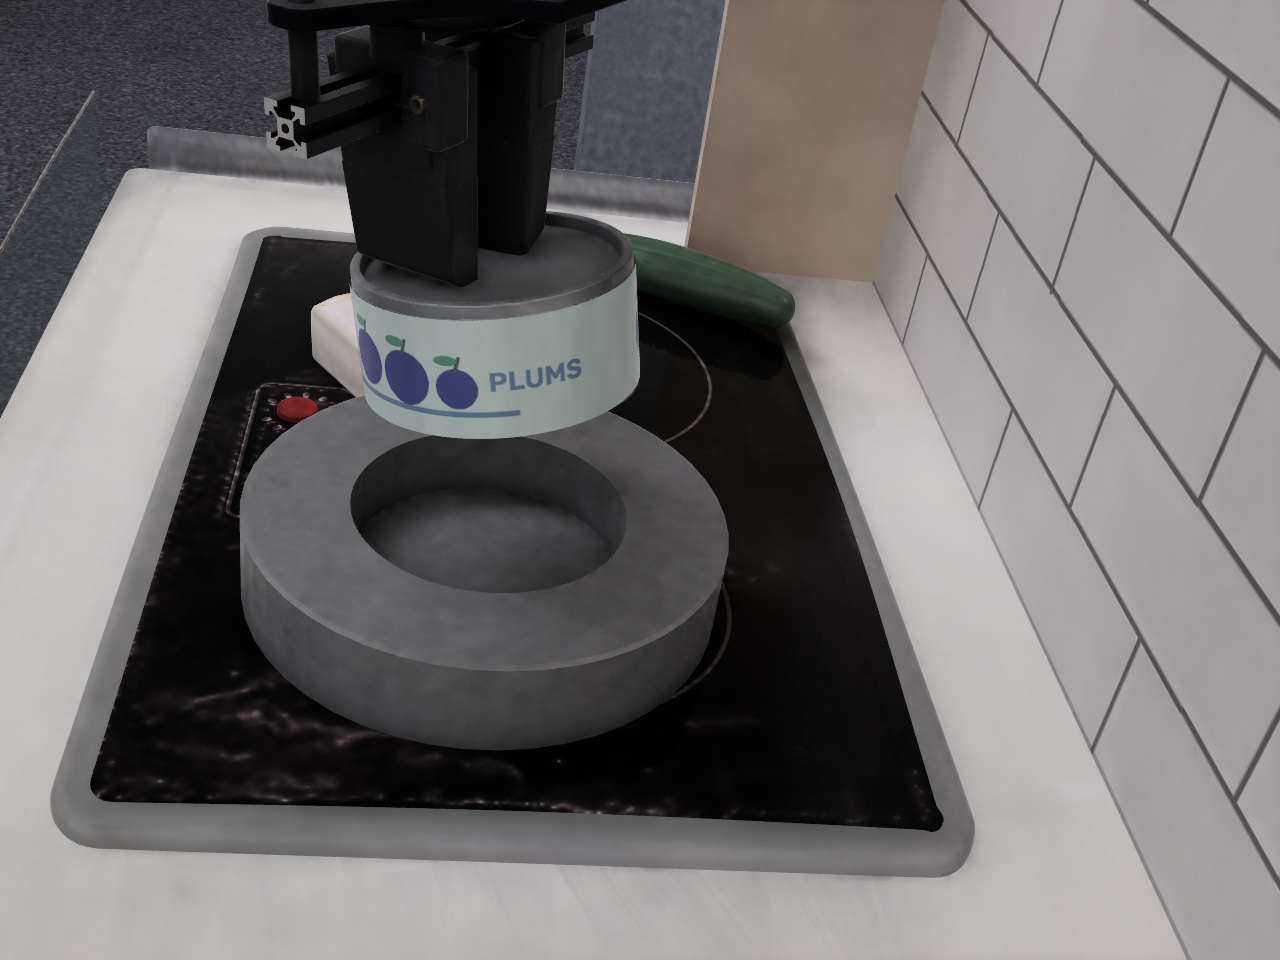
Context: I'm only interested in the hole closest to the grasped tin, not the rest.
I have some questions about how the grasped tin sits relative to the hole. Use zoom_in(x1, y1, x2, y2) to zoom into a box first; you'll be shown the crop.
zoom_in(190, 150, 690, 650)
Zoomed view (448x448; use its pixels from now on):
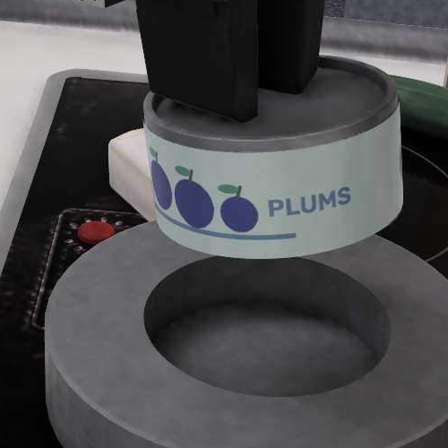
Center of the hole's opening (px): (269, 319)
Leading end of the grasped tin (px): (280, 203)
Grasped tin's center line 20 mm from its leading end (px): (274, 130)
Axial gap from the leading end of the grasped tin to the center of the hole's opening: 34.3 mm
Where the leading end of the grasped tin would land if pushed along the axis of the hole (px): (269, 310)

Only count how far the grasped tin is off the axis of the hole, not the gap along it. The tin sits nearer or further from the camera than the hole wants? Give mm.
Further, 3.9 mm.

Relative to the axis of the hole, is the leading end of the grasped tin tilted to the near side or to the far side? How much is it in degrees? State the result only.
5.8 degrees to the near side

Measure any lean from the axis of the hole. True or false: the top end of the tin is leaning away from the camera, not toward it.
True

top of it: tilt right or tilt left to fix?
right

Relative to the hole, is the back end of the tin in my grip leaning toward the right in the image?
No
